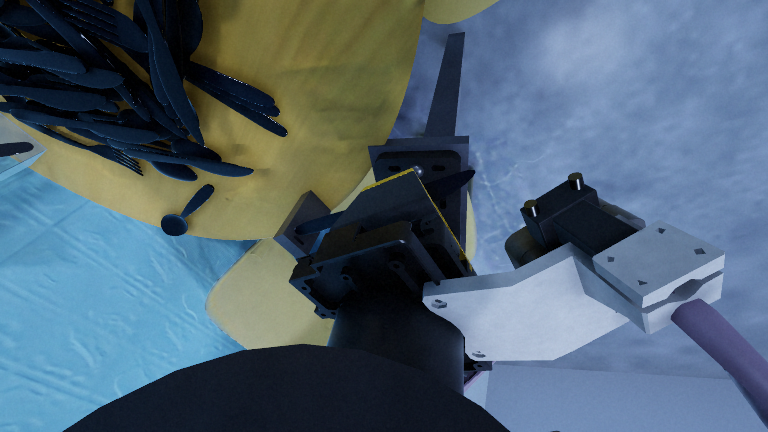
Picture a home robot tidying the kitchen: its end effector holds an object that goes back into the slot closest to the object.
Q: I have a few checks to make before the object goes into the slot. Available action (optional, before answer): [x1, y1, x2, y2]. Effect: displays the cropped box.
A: [270, 180, 370, 280]
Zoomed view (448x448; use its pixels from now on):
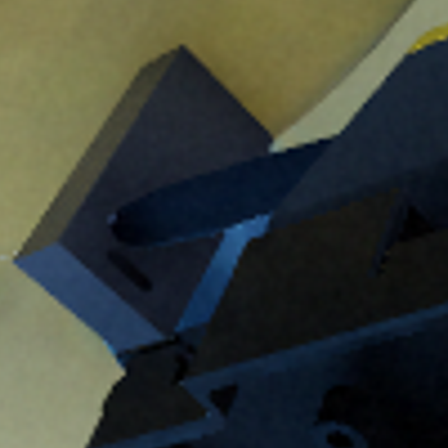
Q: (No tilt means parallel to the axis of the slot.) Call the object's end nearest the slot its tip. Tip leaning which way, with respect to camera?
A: Toward the camera.
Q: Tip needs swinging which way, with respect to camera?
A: Away from the camera.
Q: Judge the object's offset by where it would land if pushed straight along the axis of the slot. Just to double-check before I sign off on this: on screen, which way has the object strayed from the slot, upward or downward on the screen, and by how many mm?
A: Upward, 7.7 mm
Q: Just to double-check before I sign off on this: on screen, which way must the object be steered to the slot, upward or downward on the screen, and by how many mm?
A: Downward, 7.7 mm
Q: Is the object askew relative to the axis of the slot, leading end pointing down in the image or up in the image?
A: Up
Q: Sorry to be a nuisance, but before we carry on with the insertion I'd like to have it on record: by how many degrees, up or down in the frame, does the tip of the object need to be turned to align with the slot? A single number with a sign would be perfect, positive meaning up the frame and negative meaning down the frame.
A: -4°
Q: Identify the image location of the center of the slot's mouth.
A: x=129, y=270
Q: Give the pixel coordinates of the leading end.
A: x=118, y=233
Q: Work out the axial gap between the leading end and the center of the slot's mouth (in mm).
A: 0.4
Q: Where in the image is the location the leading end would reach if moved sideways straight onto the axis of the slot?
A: x=130, y=270
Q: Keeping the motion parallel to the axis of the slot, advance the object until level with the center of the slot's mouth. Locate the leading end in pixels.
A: x=117, y=233
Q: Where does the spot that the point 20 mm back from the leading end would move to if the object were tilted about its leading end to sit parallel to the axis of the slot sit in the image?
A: x=184, y=205
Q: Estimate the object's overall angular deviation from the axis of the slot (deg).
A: 5
